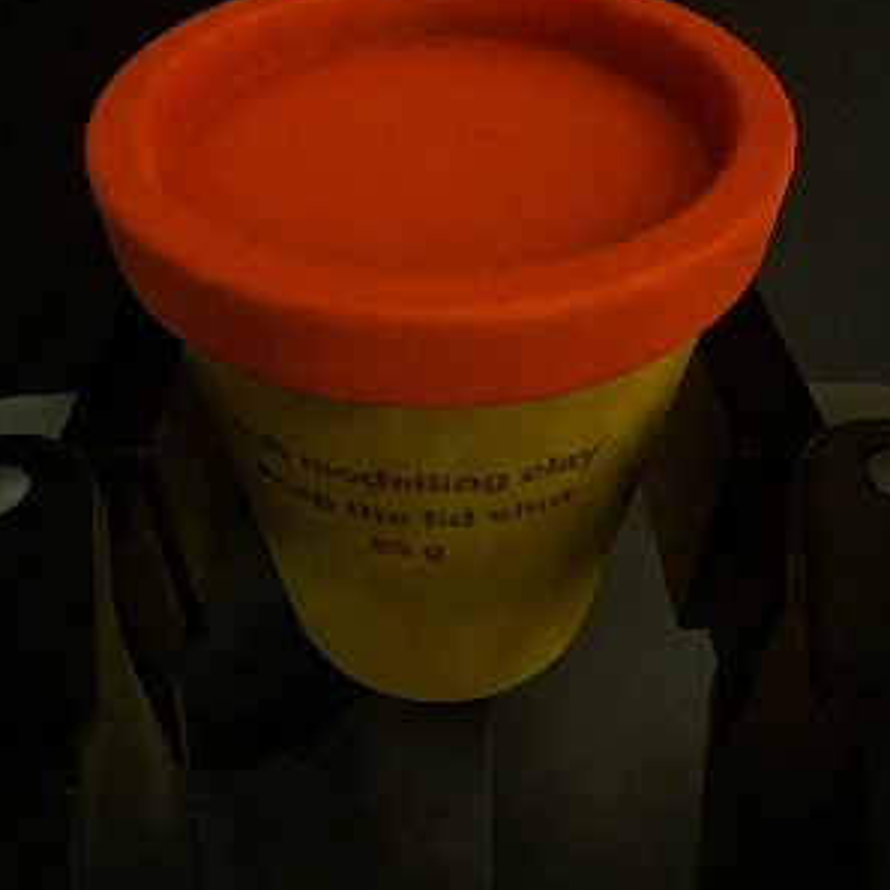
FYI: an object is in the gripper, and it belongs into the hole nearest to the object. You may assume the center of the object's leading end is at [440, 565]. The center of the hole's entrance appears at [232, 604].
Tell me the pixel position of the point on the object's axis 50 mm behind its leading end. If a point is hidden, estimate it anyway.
[437, 152]
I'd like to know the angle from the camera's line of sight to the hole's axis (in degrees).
30°
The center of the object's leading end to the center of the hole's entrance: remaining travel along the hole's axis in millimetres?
8.8 mm
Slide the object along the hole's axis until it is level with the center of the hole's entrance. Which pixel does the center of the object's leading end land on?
[441, 597]
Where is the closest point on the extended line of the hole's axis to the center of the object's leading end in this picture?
[216, 572]
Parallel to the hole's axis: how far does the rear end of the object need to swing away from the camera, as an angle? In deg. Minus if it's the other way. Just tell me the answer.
-9
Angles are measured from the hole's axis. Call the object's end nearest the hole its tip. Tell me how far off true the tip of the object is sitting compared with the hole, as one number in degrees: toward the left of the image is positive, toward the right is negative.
3°
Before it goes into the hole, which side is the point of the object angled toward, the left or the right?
It's angled toward the left.
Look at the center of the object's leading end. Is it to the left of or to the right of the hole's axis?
Right
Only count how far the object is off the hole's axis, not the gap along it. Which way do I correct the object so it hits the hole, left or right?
left
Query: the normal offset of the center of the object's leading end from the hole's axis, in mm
27.4 mm
